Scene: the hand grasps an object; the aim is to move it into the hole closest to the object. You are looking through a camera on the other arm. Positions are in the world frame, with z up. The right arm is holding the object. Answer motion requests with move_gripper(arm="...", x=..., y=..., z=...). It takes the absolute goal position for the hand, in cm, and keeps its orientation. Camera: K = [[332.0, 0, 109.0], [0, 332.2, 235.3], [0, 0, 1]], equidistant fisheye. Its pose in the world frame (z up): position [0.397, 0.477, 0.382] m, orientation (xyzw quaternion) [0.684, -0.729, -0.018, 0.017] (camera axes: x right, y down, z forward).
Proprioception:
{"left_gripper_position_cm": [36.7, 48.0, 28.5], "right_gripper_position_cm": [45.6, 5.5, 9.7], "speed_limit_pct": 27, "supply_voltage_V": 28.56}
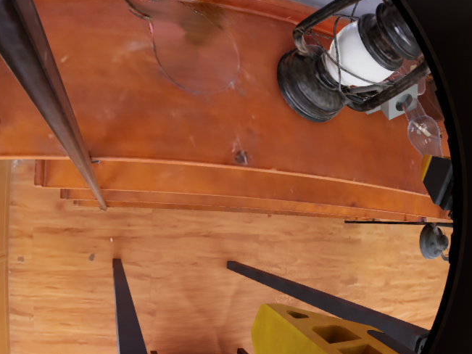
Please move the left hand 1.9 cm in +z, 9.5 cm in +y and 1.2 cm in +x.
move_gripper(arm="left", x=37.9, y=57.5, z=30.4)
